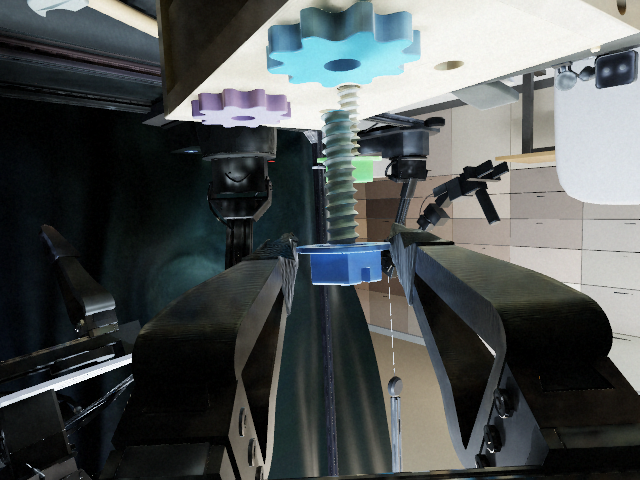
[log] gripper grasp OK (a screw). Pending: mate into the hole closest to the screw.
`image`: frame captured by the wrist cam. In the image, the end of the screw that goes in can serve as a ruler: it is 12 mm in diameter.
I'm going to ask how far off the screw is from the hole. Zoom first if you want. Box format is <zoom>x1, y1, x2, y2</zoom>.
<zoom>240, 20, 490, 270</zoom>
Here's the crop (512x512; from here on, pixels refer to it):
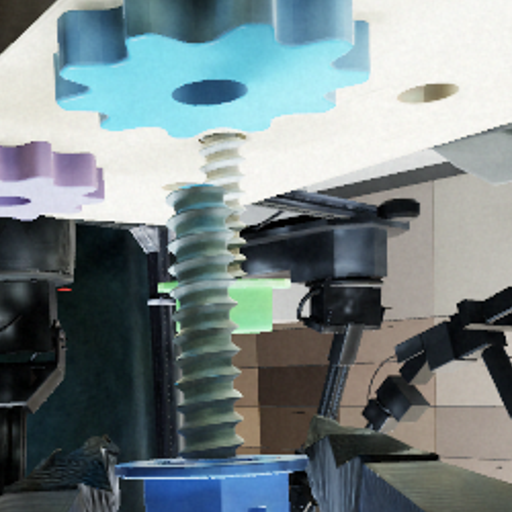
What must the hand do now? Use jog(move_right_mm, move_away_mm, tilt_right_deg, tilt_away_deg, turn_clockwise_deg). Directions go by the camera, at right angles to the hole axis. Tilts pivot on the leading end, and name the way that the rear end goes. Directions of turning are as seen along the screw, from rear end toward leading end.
jog(3.1, 2.0, 0, 4, 0)
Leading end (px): (195, 190)
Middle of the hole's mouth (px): (209, 93)
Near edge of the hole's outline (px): (209, 79)
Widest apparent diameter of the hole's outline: 77 px
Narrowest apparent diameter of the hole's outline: 26 px
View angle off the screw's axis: 74°
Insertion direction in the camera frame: [-0.05, -0.99, -0.11]
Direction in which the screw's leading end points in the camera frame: [-0.05, -1.00, -0.03]
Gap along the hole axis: 17 mm
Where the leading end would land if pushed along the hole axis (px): (191, 90)
